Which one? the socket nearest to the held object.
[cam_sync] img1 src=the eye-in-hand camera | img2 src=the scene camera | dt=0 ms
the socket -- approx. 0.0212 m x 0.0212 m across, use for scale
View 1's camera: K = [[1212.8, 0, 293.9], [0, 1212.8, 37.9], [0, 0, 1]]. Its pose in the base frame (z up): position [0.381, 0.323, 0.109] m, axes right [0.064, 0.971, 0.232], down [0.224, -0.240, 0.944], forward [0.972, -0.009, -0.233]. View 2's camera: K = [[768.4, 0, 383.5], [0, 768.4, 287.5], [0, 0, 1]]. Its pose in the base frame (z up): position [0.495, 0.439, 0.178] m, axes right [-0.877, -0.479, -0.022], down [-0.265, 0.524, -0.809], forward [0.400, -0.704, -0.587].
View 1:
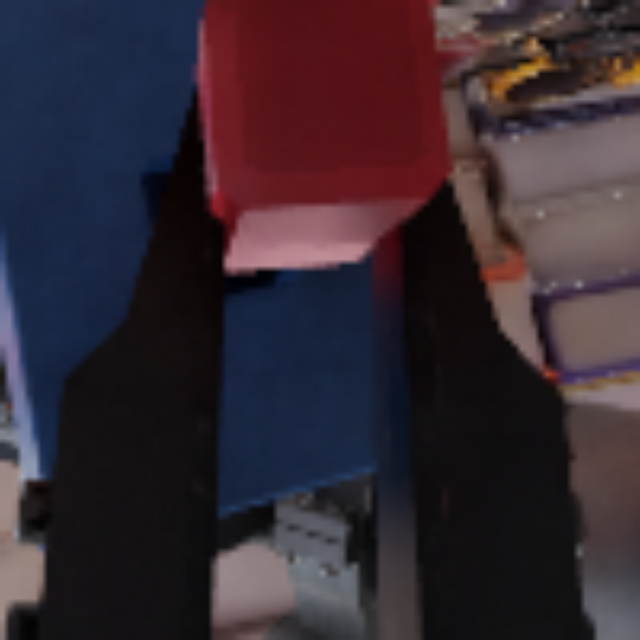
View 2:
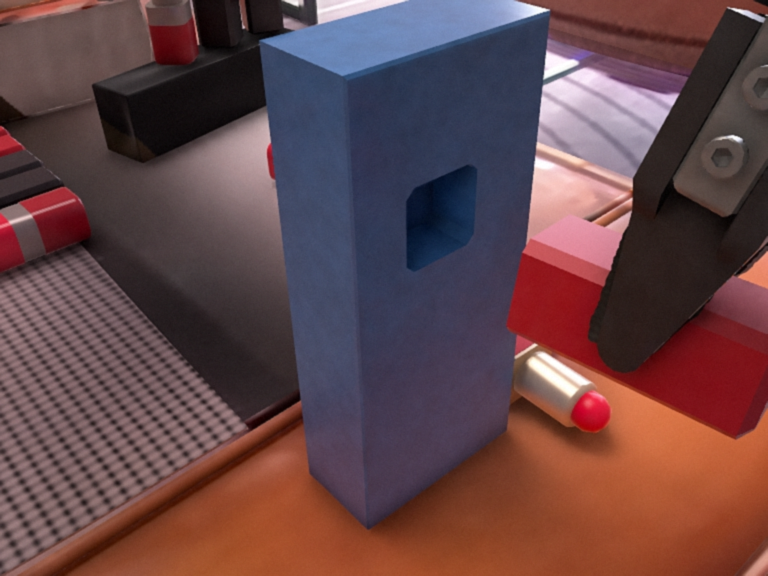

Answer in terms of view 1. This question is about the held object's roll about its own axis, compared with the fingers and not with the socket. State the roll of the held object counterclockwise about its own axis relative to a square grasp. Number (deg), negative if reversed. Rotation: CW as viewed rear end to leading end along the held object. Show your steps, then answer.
Across its leading end, its midline runs from (196,188) to (363,176)
Square in the fingers, that would run from (196,178) to (364,186)
So it's rolled about 7° counterclockwise
Answer: 7
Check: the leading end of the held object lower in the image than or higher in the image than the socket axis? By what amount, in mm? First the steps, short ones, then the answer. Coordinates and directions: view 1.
Leading end at (281,182), socket at (223,219)
Gap along the axis ≈ 28.2 mm
Pushed straight in, it lands at (226,219)
Its miss has a component of 0.1 px toward the bottom of the picture
Scale that way ≈ 6.95 px/mm
Offset = 0.1 / 6.95 = 0.0 mm
Answer: 0.0 mm
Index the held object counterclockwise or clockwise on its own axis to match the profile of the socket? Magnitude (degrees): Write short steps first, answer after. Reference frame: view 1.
Across its leading end, its midline runs from (196,188) to (363,176)
Matched to the socket, that would run from (198,201) to (361,164)
So it's rolled about 9° clockwise
Answer: 9 deg counterclockwise
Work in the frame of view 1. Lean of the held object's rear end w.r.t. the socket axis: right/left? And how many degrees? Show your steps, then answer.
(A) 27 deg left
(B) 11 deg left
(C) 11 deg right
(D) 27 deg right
Leading end at (281,182)
30 mm back along its center line: (308,125)
If it were straight, that would be at (363,126)
The difference has a component of 54.0 px left
At about 9.58 px/mm, that's 54.0 / 9.58 = 5.6 mm
Its rear end leans asin(5.6 / 30) = 11° that way, so its leading end points right
Answer: B
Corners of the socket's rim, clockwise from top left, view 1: (136,160), (276,135), (309,276), (167,308)
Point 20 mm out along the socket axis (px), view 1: (259,194)
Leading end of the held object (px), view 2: (539,272)
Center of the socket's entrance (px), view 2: (442,218)
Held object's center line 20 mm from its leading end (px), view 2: (634,313)
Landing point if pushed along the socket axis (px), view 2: (440,218)
